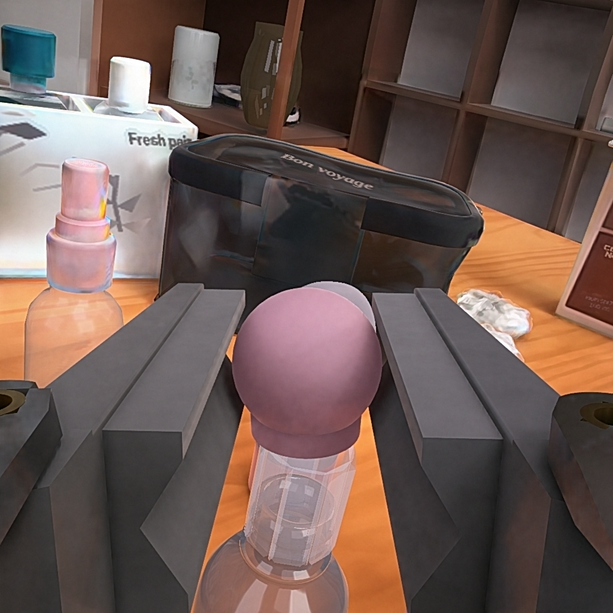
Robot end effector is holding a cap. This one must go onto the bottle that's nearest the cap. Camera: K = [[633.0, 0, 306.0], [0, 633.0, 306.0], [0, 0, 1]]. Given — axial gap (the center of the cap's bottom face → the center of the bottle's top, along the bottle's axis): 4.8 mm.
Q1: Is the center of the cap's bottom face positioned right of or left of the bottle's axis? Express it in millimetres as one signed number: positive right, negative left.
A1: -1.3
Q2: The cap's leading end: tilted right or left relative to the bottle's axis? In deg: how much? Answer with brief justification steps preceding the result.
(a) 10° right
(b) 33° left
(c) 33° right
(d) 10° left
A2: Leading end at (305, 429)
20 mm back along its center line: (307, 323)
If it were straight, that would be at (328, 328)
The difference has a component of 21.5 px left
At about 6.05 px/mm, that's 21.5 / 6.05 = 3.6 mm
Its top leans asin(3.6 / 20) = 10° that way, so its leading end points right
So: a
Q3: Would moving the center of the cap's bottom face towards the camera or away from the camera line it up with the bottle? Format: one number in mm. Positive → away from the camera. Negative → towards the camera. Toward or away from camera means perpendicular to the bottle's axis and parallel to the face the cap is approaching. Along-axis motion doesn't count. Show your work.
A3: Leading end at (305, 429), bottle at (309, 444)
Gap along the axis ≈ 4.8 mm
Pushed straight on, it lands at (300, 451)
Its miss has a component of 9.0 px towards the camera
Scale that way ≈ 3.26 px/mm
Offset = 9.0 / 3.26 = 2.8 mm
So: 2.8
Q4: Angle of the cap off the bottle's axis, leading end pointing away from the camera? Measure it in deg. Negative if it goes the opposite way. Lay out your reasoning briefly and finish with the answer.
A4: If it were straight, the cap would be seen about 56° from end-on
It's seen about 59° from end-on
Its top leans 59 - 56 = 3° away from the camera, so its leading end points towards the camera
So: -3
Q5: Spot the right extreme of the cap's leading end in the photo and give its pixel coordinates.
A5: (360, 433)
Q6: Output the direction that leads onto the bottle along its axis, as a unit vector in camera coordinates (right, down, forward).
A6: [-0.19, 0.90, 0.39]
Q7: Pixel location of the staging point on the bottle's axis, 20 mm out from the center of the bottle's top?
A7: (331, 348)
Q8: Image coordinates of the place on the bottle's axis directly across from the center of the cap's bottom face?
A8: (314, 422)
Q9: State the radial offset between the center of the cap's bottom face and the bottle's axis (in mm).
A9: 3.0 mm
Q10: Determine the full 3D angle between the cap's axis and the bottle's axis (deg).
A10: 10°
